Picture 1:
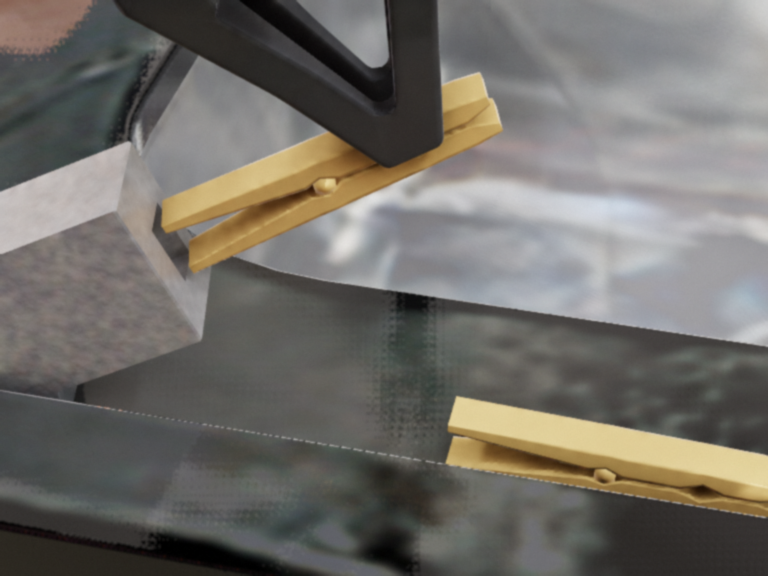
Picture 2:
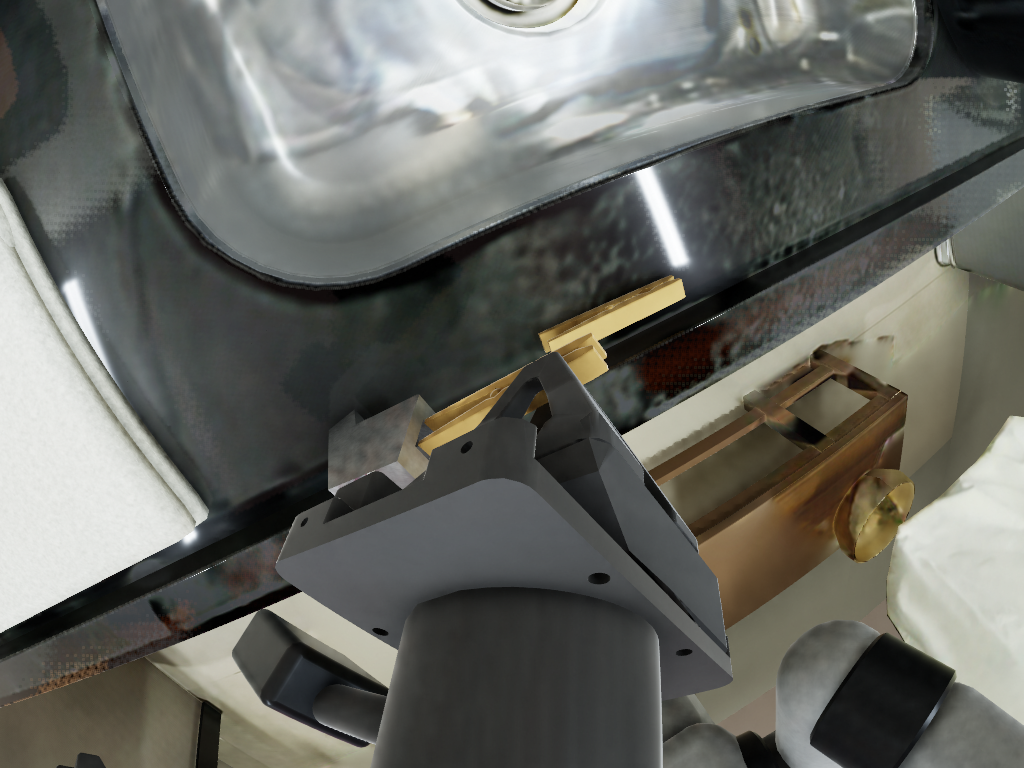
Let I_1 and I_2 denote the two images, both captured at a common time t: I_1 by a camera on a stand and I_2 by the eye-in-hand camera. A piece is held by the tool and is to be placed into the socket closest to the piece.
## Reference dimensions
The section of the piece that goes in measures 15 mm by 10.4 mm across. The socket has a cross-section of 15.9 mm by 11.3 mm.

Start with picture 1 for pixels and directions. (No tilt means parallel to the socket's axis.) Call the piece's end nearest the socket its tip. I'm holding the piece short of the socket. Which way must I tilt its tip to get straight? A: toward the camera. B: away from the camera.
B

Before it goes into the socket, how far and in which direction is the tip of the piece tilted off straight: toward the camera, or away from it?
4° toward the camera

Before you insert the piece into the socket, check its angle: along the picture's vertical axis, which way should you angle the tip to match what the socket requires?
Up
